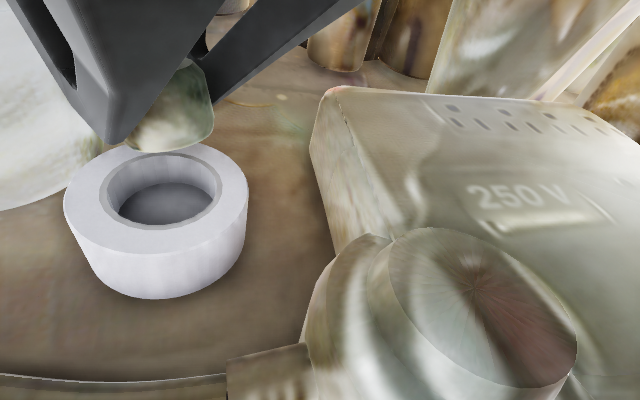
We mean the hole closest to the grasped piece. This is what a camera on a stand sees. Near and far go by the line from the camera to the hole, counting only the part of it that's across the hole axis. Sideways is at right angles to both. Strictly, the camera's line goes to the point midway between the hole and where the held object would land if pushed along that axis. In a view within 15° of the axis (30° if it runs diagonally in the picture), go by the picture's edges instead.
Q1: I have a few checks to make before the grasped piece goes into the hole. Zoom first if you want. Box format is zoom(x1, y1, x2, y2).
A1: zoom(80, 60, 300, 280)
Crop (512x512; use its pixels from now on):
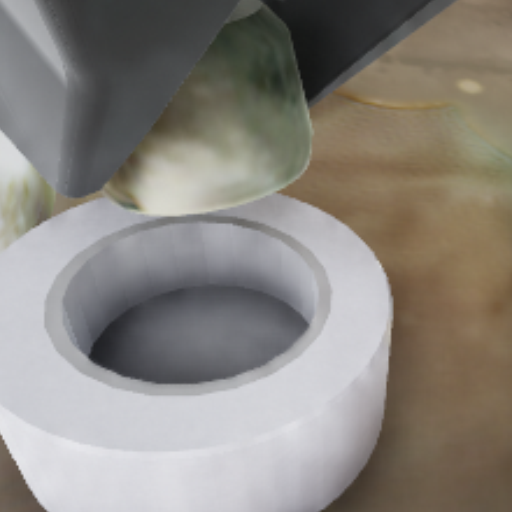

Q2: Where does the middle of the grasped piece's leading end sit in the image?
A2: (211, 171)

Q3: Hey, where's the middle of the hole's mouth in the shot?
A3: (197, 294)

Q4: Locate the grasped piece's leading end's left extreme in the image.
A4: (100, 192)

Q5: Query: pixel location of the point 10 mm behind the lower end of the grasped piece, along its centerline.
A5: (183, 83)

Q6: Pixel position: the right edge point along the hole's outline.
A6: (317, 282)

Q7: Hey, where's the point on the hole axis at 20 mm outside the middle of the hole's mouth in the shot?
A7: (169, 134)

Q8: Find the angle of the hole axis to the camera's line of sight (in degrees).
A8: 46.5°

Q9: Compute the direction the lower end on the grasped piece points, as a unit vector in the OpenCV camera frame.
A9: [0.02, 0.81, 0.59]

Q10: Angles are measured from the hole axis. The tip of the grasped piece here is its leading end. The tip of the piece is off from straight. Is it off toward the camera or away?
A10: toward

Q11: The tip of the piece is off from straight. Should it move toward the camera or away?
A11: away

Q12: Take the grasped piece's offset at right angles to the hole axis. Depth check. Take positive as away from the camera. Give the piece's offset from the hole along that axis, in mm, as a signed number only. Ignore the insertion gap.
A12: +13

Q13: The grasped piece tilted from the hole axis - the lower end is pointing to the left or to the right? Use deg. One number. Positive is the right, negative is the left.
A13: 9.2

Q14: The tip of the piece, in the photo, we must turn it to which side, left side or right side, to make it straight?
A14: left

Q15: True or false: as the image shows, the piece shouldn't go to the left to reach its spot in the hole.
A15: False

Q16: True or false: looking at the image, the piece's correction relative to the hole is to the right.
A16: False
